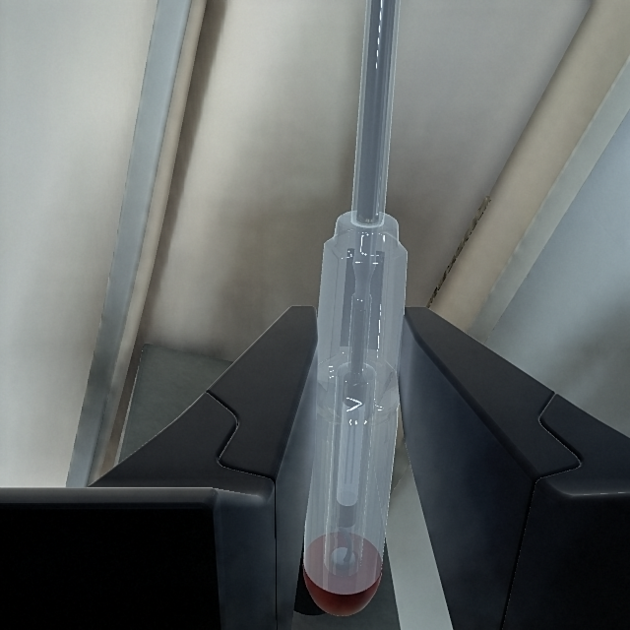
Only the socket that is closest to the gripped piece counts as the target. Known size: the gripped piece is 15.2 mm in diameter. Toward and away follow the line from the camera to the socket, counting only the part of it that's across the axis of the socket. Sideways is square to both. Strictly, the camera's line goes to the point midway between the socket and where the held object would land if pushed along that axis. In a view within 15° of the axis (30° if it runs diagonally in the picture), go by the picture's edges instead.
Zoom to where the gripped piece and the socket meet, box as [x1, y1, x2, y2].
[210, 310, 530, 630]
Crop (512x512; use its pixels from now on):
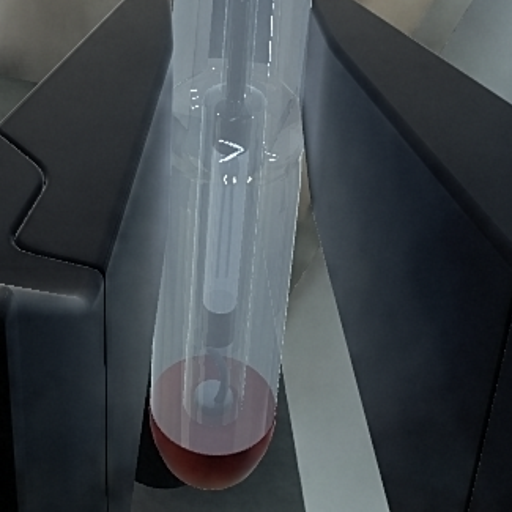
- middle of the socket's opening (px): (155, 432)
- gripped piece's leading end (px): (209, 451)
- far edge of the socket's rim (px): (180, 392)
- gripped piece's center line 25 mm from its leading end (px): (220, 300)
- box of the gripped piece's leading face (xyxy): [158, 410, 260, 495]
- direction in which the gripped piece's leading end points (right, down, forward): [-0.03, 0.87, 0.49]
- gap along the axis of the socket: 15 mm

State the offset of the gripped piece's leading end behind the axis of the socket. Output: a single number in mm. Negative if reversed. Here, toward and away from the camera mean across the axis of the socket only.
-9

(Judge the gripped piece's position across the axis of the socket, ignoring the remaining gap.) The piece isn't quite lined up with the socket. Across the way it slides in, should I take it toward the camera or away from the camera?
away

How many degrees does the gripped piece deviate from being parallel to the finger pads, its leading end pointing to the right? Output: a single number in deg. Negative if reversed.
-1

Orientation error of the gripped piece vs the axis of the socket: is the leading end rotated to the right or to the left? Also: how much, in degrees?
18° right

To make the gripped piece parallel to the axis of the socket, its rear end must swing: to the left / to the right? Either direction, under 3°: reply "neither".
right
